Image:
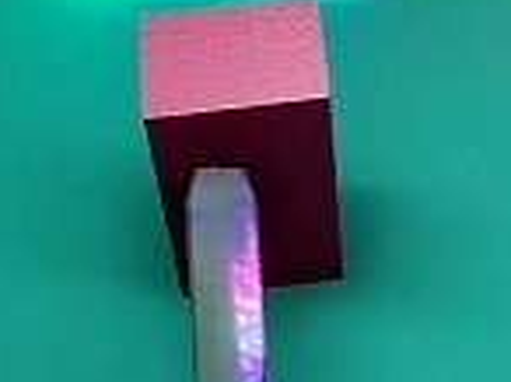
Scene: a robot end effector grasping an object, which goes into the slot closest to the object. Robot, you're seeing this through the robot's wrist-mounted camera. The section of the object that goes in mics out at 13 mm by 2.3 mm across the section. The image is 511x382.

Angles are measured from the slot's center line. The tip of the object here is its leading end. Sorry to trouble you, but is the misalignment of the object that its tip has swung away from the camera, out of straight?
No
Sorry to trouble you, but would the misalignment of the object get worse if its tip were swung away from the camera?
No
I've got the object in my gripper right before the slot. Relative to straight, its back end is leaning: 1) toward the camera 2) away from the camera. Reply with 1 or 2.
2
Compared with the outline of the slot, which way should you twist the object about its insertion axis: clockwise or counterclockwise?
Twist it counterclockwise.
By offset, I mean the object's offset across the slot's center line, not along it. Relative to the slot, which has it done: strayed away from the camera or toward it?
toward
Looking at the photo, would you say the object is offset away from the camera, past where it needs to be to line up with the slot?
No
